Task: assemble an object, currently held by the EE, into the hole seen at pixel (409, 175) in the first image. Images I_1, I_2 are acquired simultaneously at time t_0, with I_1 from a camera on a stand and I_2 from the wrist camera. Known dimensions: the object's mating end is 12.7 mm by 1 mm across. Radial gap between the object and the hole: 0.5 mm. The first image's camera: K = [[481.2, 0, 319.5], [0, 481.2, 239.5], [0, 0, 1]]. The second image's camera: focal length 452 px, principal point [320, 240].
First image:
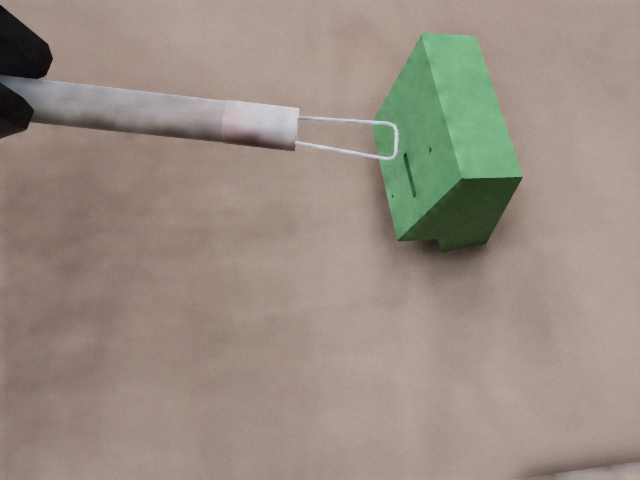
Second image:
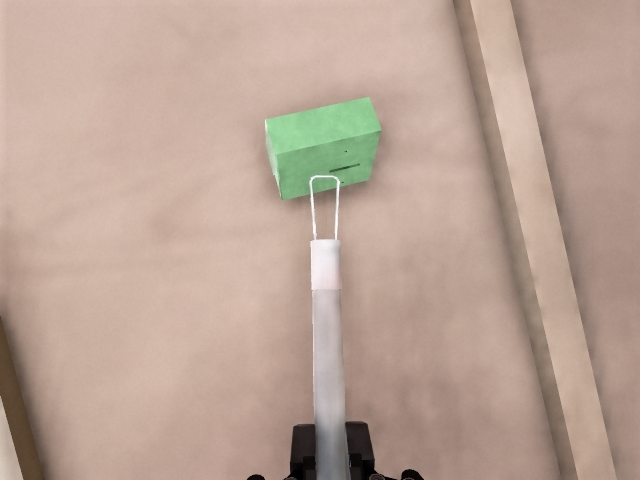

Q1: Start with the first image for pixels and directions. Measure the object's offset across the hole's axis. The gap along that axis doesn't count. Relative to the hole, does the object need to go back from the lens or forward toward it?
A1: Forward toward the lens, 3.4 mm.
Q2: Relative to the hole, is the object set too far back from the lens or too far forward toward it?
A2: Too far back from the lens, 3.4 mm.
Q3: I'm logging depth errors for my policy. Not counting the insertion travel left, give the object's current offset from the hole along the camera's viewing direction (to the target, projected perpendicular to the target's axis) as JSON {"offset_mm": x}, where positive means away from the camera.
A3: {"offset_mm": 3.4}
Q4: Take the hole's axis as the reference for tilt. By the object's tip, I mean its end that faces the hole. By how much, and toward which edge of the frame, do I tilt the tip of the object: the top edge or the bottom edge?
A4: 7.1° toward the top edge
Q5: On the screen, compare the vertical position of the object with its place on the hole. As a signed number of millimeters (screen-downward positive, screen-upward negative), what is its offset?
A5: -9.1 mm
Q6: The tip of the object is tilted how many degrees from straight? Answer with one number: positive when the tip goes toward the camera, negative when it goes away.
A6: +15.4°
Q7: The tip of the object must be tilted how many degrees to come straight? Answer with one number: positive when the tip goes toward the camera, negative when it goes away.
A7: -15.4°
